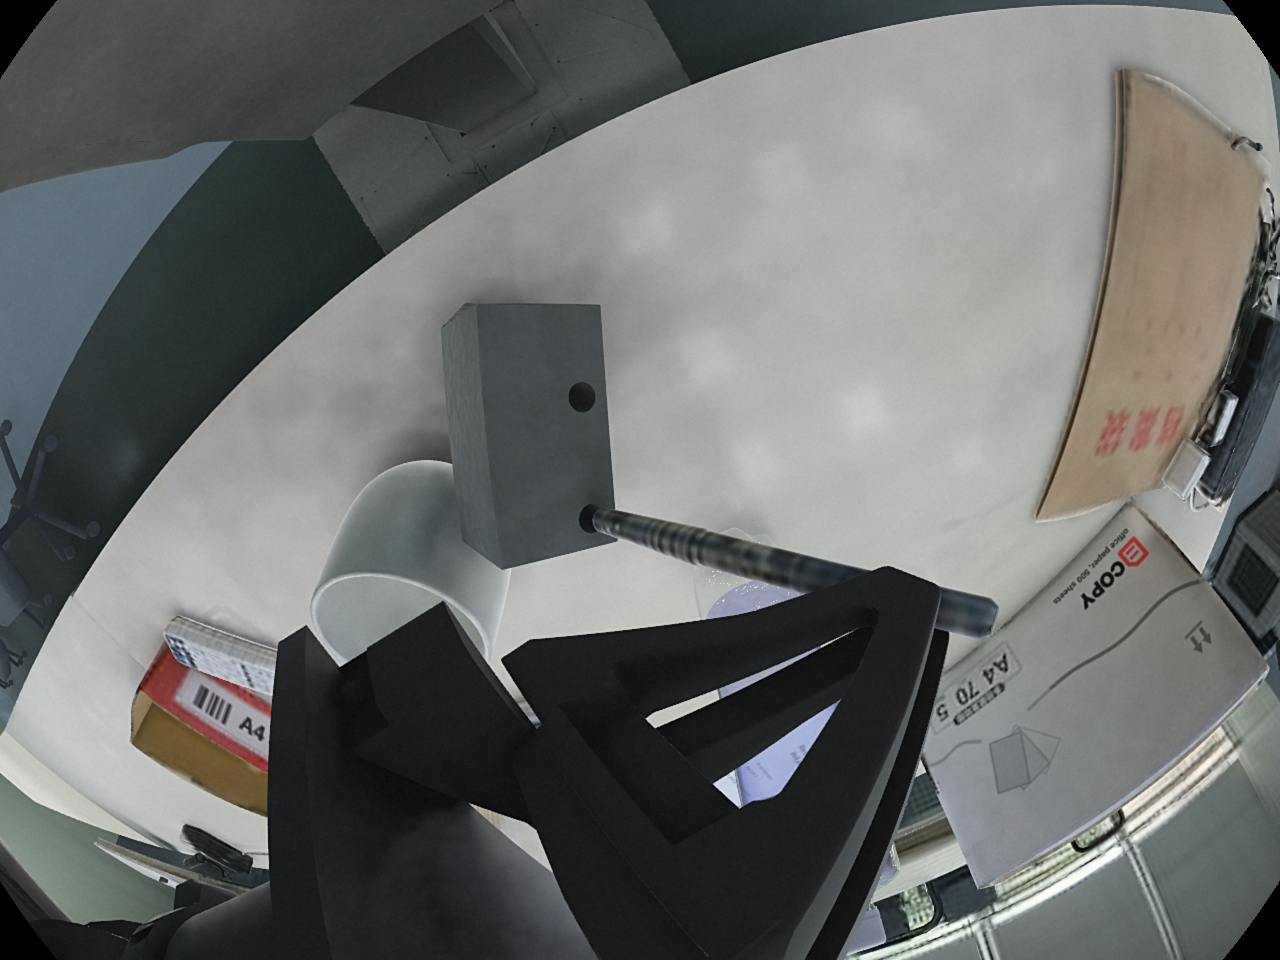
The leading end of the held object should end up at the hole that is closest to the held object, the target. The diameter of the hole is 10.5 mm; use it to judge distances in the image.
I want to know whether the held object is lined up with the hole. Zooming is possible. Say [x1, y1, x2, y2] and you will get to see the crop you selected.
[550, 470, 660, 580]
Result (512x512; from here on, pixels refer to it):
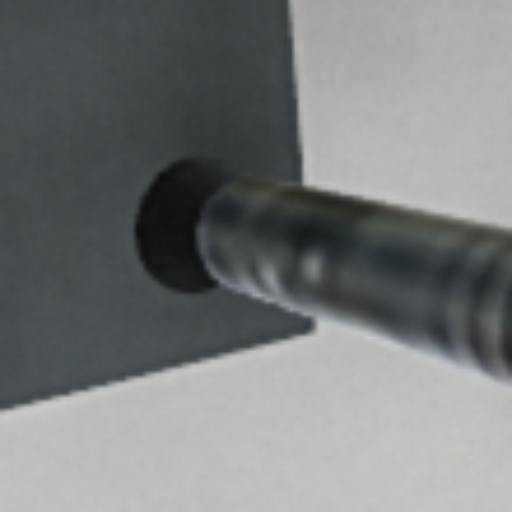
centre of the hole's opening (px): (196, 225)
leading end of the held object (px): (234, 228)
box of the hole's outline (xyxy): [134, 155, 255, 294]
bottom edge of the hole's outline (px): (175, 292)
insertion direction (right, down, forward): [-0.58, -0.10, 0.81]
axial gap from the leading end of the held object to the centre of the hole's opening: 5 mm
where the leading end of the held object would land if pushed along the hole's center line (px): (198, 217)
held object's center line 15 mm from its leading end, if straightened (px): (346, 263)

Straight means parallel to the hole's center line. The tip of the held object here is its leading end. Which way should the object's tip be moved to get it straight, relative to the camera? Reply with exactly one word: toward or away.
away

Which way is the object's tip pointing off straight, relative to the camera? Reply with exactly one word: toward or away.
toward

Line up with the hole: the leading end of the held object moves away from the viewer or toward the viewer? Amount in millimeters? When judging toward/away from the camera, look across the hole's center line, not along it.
0 mm
